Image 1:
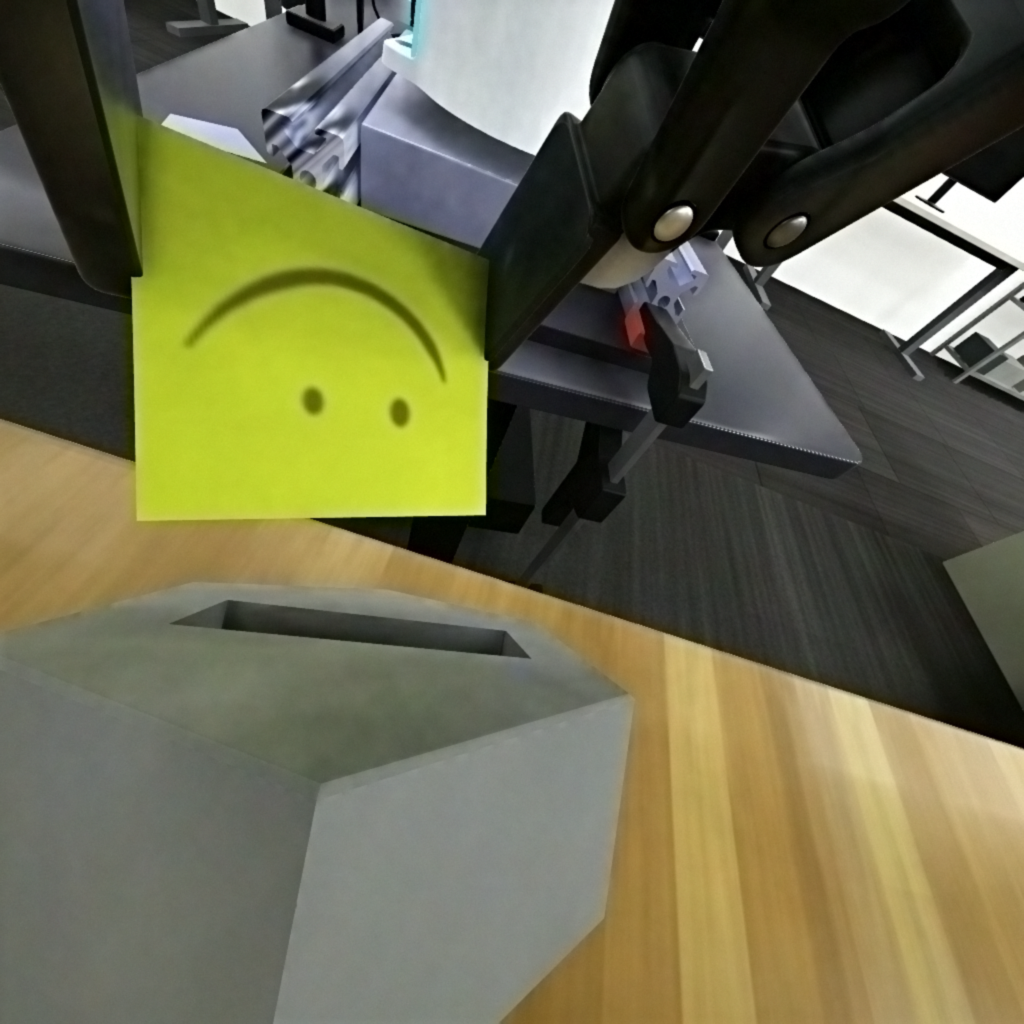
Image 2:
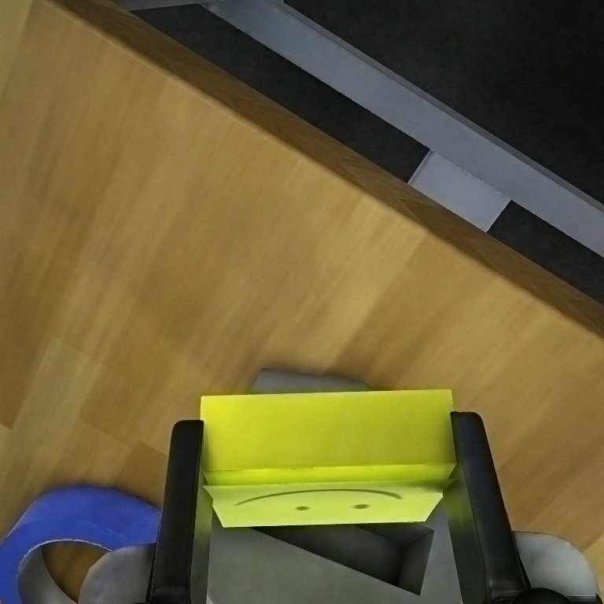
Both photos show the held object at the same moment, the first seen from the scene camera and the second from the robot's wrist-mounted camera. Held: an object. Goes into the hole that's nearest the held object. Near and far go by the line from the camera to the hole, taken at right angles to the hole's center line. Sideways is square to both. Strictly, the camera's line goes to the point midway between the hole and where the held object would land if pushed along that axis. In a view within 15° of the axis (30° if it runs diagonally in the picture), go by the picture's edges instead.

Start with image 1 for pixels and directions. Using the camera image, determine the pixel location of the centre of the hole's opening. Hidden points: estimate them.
(374, 628)

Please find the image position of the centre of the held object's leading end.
(340, 515)

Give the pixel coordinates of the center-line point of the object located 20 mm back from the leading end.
(339, 405)

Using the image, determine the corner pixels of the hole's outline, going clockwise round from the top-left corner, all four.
(168, 624), (227, 599), (505, 630), (531, 658)

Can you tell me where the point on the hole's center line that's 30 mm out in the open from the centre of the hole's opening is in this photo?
(404, 466)

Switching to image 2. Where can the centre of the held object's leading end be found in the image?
(322, 493)

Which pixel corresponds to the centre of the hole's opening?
(338, 526)

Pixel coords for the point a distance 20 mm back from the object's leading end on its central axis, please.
(324, 470)

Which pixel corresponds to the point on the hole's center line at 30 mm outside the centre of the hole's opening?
(366, 501)

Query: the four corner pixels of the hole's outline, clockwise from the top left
(261, 461), (434, 530), (419, 595), (237, 523)

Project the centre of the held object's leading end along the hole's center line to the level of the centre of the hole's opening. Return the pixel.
(309, 509)

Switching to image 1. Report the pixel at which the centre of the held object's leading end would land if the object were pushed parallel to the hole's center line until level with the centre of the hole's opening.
(319, 620)

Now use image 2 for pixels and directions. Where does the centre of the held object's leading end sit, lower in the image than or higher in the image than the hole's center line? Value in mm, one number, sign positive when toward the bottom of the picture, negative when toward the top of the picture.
-4.4

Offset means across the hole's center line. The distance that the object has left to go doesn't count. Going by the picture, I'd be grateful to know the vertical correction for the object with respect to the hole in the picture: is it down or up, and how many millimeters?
Down, 4.4 mm

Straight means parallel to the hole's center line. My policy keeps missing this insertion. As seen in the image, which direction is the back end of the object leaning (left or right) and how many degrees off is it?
Left, 11 degrees

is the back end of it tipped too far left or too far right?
left

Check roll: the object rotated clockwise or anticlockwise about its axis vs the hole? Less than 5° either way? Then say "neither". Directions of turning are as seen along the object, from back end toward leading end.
anticlockwise

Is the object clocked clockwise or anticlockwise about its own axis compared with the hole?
anticlockwise

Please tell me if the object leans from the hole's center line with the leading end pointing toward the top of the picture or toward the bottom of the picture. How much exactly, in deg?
0°

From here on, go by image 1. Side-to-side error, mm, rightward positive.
-9.3 mm

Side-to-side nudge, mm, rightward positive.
9.3 mm
